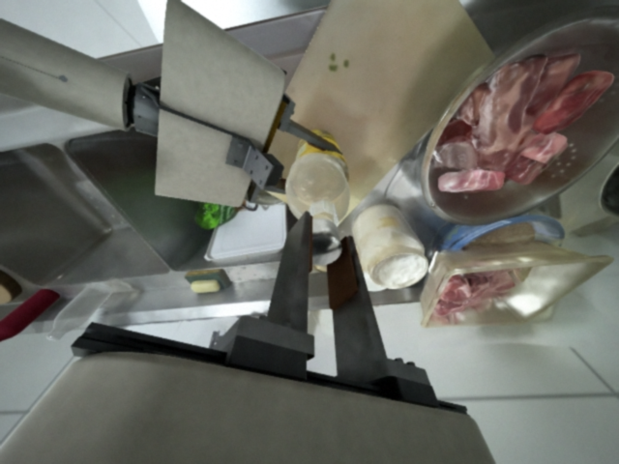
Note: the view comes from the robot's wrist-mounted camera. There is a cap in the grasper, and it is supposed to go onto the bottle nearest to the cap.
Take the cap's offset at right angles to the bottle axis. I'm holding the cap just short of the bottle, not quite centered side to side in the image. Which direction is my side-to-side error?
Leftward.

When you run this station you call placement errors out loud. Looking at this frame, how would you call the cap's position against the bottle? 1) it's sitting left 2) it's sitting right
1

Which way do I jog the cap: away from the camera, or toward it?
toward

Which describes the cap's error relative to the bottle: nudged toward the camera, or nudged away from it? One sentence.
It's nudged away from the camera.

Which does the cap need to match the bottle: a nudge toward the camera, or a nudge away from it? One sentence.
It needs a nudge toward the camera.
